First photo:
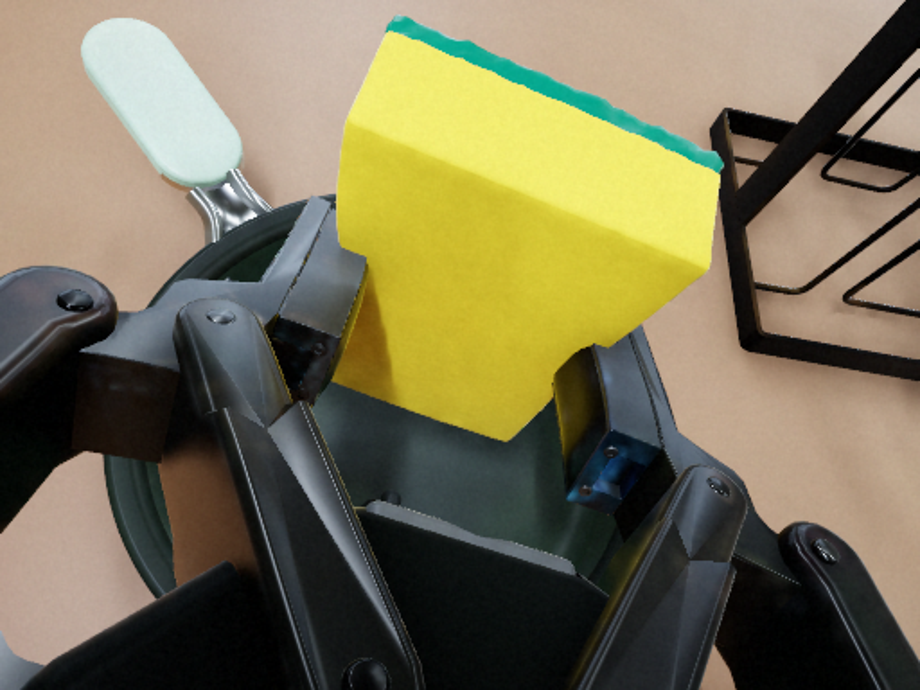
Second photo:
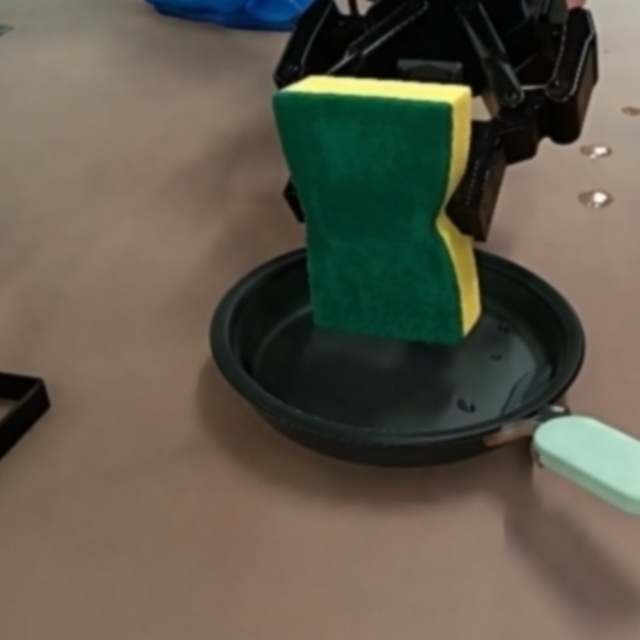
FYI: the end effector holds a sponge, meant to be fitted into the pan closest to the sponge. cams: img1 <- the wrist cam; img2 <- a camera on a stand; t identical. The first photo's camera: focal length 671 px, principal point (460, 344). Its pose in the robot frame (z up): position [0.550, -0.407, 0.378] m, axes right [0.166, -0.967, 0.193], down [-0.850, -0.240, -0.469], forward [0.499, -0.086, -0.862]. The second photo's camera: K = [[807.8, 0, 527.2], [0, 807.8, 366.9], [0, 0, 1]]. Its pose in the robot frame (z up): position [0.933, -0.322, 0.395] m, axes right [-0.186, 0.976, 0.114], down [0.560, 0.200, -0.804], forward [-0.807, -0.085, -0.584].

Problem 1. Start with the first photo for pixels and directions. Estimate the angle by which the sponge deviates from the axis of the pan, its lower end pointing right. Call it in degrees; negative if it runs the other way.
-7
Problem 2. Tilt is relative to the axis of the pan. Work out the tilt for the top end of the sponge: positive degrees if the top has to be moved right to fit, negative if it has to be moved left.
-7°
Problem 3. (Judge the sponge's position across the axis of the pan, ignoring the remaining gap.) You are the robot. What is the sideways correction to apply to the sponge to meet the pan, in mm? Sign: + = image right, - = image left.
-4 mm
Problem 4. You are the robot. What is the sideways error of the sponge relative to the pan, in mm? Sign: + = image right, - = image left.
+4 mm
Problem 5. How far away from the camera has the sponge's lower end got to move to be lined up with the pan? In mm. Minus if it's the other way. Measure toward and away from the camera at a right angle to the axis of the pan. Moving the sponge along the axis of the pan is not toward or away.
-10
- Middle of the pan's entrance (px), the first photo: (402, 402)
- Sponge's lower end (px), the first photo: (425, 372)
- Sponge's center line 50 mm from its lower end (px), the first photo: (478, 292)
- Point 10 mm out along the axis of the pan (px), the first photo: (406, 388)
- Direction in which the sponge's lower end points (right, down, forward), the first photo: [-0.30, 0.42, 0.85]
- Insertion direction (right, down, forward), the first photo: [-0.19, 0.47, 0.86]
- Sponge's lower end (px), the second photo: (389, 323)
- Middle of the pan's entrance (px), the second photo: (405, 320)
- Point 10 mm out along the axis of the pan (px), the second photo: (406, 301)
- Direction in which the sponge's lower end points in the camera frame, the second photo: [0.00, 0.83, 0.56]
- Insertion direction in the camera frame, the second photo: [-0.11, 0.80, 0.58]
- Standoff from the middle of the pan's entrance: 3 mm
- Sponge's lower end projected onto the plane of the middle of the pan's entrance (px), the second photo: (389, 329)
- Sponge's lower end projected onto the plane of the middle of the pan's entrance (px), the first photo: (423, 377)
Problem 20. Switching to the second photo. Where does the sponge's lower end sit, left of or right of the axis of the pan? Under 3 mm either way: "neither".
Left
